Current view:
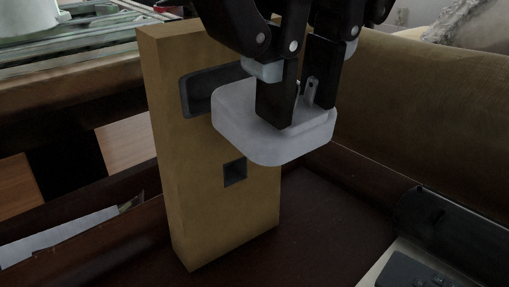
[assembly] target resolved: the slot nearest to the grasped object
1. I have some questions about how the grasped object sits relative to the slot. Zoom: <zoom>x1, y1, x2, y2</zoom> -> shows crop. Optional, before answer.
<zoom>120, 0, 330, 210</zoom>
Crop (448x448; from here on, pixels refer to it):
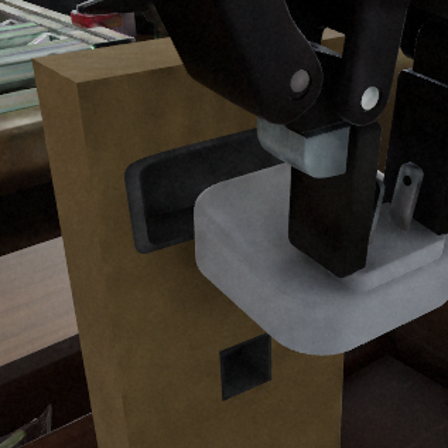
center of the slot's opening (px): [239, 179]
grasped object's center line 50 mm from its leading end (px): [378, 279]
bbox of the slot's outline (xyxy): [138, 116, 324, 247]
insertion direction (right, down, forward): [-0.59, -0.42, 0.69]
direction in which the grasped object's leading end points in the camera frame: [-0.61, -0.50, 0.61]
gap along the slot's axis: 10.8 mm
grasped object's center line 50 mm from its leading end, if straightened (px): [375, 261]

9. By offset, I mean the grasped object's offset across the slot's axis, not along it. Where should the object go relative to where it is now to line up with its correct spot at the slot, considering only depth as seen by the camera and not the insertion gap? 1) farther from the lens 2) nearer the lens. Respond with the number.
2

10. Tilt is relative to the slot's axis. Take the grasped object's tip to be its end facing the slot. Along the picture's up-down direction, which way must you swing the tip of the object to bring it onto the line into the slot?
Downward

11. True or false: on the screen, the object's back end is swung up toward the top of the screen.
False

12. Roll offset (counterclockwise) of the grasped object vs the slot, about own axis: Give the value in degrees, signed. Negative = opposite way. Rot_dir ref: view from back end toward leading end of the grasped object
0

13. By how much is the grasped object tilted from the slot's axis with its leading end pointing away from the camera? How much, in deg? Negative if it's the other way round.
-5

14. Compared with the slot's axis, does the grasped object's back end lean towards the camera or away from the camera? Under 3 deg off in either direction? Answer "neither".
away

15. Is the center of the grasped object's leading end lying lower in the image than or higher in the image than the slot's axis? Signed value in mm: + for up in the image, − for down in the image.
-1.4
